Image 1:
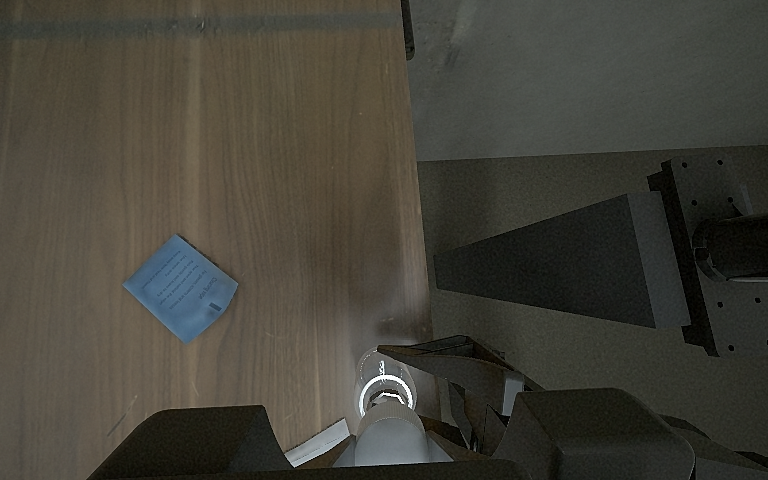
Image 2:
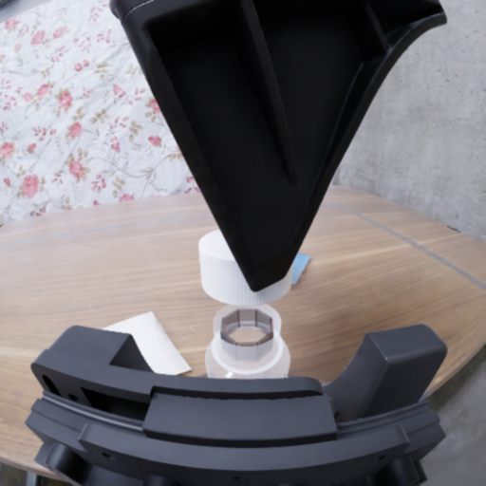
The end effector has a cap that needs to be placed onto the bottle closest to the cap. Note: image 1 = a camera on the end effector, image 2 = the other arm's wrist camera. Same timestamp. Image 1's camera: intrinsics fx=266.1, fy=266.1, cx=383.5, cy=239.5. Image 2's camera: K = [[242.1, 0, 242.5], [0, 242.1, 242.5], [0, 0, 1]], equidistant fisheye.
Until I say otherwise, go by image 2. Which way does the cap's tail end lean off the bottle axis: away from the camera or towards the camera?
Away
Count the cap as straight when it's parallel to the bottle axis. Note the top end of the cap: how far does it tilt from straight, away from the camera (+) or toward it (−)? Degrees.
3°
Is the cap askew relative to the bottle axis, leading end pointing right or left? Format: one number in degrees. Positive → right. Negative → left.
-1
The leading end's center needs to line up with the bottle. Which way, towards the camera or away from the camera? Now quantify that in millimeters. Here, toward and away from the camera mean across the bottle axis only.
0 mm
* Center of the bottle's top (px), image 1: (387, 414)
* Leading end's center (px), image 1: (390, 438)
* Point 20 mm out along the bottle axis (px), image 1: (389, 432)
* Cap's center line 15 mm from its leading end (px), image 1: (391, 456)
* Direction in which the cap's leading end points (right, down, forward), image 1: [0.00, 0.15, 0.99]
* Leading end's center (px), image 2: (246, 280)
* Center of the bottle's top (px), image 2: (247, 324)
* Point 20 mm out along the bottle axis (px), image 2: (246, 290)
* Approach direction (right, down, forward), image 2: [0.02, 0.91, 0.41]
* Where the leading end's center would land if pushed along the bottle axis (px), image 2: (247, 325)
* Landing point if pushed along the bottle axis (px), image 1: (387, 414)
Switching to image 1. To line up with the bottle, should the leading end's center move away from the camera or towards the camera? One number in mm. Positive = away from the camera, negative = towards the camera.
0
